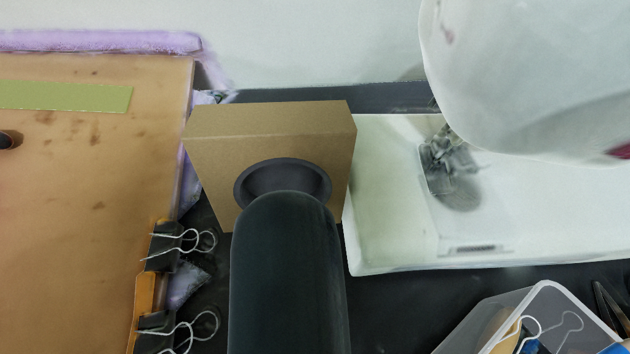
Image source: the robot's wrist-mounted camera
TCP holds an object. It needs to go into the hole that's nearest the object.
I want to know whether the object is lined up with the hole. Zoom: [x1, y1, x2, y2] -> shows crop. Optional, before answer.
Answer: [110, 44, 420, 354]
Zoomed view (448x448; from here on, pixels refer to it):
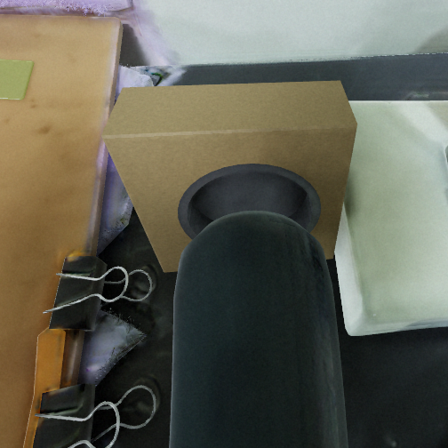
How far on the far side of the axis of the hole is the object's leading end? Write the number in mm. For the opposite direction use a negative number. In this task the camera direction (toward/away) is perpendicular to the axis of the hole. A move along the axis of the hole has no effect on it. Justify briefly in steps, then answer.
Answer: Leading end at (253, 243), hole at (251, 216)
Gap along the axis ≈ 19.0 mm
Pushed straight in, it lands at (251, 206)
Its miss has a component of 9.9 px to the near side
Scale that way ≈ 1.57 px/mm
Offset = 9.9 / 1.57 = 6.3 mm
Answer: -6.3
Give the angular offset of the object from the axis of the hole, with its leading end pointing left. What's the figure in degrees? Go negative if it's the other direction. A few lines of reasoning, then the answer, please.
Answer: Leading end at (253, 243)
50 mm back along its center line: (256, 390)
If it were straight, that would be at (257, 389)
The difference has a component of 2.0 px left
At about 3.61 px/mm, that's 2.0 / 3.61 = 0.6 mm
Its rear end leans asin(0.6 / 50) = 1° that way, so its leading end points right
Answer: -1
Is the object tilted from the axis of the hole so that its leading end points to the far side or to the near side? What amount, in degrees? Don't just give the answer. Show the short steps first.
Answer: If it were straight, the object would be seen about 54° from end-on
It's seen about 54° from end-on
Its rear end leans 54 - 54 = 0°
Answer: 0°
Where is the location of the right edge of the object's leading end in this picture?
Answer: (307, 241)
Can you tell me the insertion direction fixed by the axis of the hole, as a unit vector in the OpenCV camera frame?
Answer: [-0.11, -0.72, 0.69]
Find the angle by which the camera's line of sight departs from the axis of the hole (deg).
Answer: 50°
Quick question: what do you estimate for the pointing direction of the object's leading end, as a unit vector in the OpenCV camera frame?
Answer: [-0.10, -0.72, 0.69]
